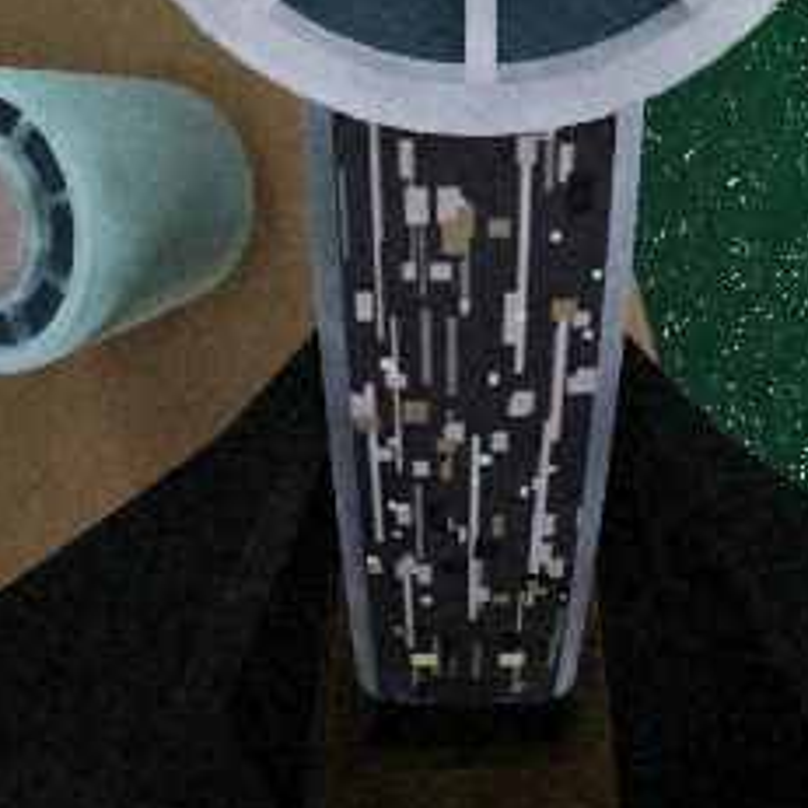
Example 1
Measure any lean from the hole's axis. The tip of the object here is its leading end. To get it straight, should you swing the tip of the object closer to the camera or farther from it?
farther

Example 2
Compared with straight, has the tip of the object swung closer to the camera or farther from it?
closer

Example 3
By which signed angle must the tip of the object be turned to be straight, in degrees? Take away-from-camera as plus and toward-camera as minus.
+2.9°
